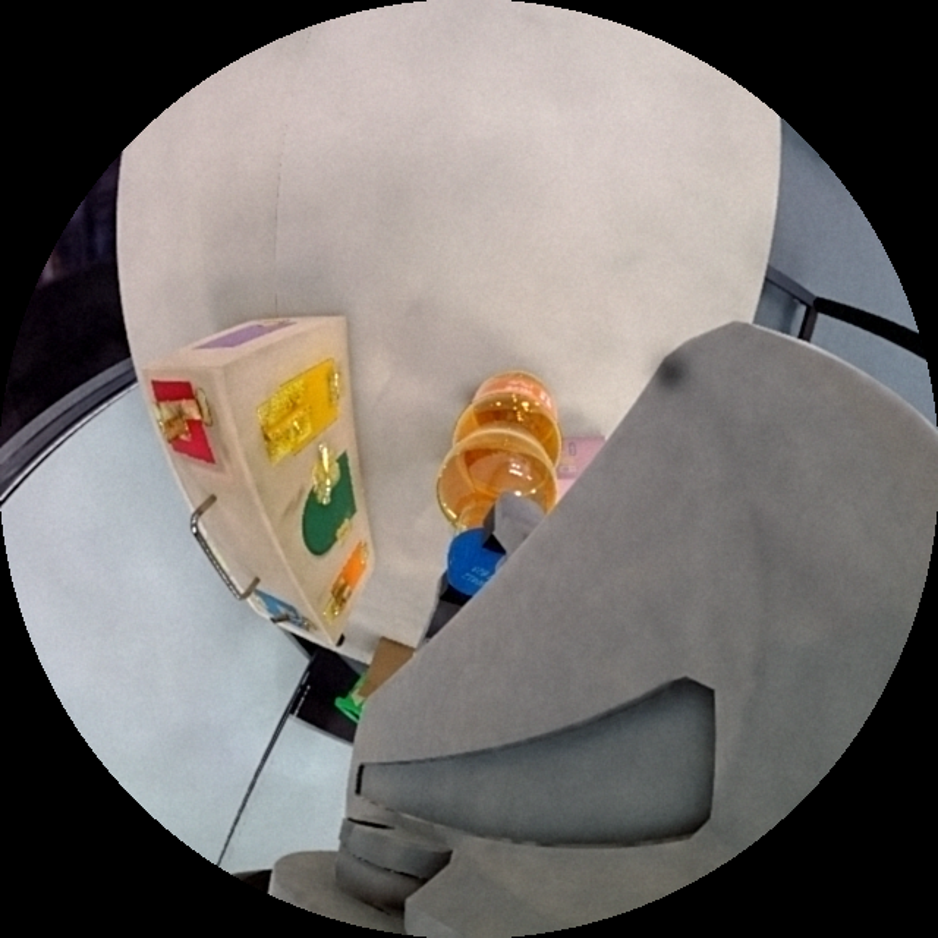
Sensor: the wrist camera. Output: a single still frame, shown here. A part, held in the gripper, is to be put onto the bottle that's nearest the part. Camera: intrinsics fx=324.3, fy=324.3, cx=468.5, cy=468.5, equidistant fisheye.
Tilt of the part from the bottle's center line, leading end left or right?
Left

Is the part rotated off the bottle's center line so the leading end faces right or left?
Left
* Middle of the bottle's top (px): (484, 541)
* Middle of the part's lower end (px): (483, 550)
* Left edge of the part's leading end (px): (448, 547)
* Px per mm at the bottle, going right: 2.5
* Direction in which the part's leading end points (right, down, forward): [-0.01, -0.57, 0.82]
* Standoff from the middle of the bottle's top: 4.4 mm
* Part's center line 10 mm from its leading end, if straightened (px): (478, 569)
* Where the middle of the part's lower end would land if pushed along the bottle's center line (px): (485, 542)
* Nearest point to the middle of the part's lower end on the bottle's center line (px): (482, 549)
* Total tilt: 12.8°
